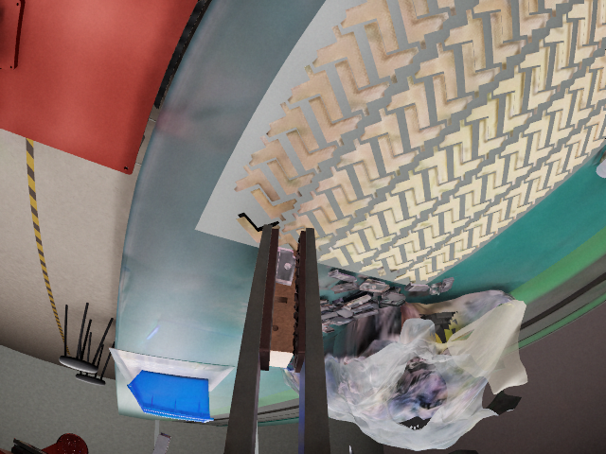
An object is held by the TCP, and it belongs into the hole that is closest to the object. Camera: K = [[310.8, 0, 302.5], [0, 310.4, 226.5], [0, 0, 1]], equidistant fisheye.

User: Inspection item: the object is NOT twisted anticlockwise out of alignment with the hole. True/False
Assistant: True
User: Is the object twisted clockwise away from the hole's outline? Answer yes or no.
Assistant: Yes
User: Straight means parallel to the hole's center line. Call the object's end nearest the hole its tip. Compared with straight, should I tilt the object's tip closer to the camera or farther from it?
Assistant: Farther from the camera.
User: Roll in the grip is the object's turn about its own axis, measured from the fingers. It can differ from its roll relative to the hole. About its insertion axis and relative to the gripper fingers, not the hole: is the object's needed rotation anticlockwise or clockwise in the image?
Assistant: anticlockwise
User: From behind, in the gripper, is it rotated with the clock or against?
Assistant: with
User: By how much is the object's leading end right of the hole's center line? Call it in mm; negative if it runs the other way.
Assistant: 0.2
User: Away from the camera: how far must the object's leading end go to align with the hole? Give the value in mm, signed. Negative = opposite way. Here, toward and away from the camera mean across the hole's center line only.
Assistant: -2.1
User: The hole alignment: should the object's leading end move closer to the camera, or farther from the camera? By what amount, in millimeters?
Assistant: closer, 2.1 mm
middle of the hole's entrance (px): (278, 299)
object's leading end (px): (282, 281)
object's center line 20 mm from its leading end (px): (287, 252)
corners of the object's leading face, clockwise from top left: (273, 277), (291, 281), (291, 286), (272, 282)
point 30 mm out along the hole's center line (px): (284, 269)
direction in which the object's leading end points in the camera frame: [-0.16, 0.76, 0.63]
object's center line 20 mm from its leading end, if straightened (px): (287, 259)
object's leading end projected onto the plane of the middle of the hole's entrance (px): (279, 295)
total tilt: 11 degrees
